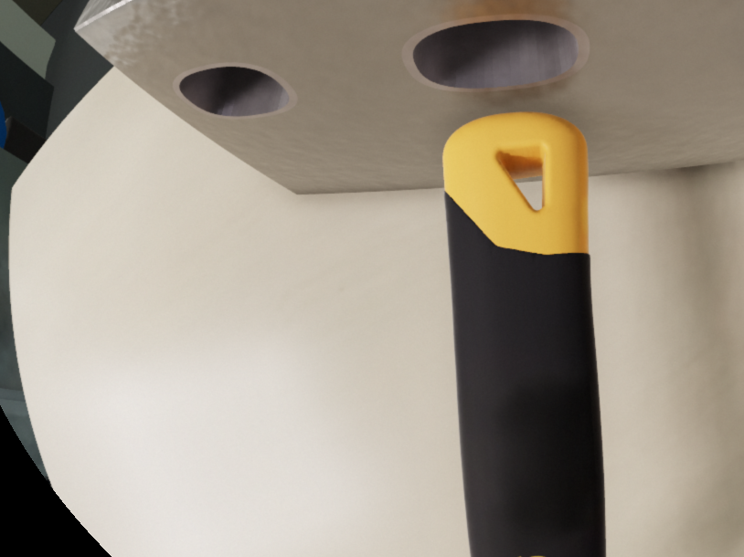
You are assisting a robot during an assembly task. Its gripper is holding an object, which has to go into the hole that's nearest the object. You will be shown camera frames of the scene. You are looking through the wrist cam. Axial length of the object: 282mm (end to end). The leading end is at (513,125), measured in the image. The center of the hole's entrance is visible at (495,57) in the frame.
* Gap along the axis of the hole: 6.8 mm
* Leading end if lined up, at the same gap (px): (496,82)
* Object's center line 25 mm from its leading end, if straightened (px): (518,220)
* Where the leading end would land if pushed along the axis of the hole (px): (512,103)
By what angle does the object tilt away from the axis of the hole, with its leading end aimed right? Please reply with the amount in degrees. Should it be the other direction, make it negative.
0
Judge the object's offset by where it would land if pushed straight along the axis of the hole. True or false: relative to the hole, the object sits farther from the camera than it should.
True
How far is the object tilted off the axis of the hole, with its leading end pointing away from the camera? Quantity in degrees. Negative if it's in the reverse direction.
-1
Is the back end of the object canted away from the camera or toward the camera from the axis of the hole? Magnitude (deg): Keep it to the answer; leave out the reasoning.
1° away
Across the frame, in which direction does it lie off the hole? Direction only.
right
